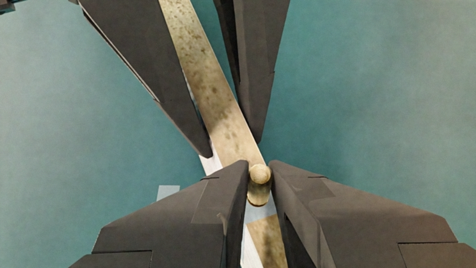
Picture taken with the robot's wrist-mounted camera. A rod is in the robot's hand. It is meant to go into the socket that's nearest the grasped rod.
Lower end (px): (258, 195)
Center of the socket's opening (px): (257, 197)
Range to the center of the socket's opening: 19.1 cm
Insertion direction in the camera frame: [0.01, 0.57, 0.82]
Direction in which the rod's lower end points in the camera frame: [0.01, 0.38, 0.92]
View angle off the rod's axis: 15.8 degrees
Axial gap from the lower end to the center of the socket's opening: 5 mm
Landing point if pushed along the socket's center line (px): (258, 202)
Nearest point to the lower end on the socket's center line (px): (258, 190)
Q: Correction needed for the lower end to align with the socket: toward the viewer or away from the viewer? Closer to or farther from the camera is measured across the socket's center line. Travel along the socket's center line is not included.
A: Away
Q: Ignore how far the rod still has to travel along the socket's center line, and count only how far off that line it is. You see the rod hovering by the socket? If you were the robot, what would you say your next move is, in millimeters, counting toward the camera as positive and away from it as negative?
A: -2 mm
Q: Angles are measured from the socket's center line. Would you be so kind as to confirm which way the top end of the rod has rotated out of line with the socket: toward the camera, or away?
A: Toward
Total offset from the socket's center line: 2 mm
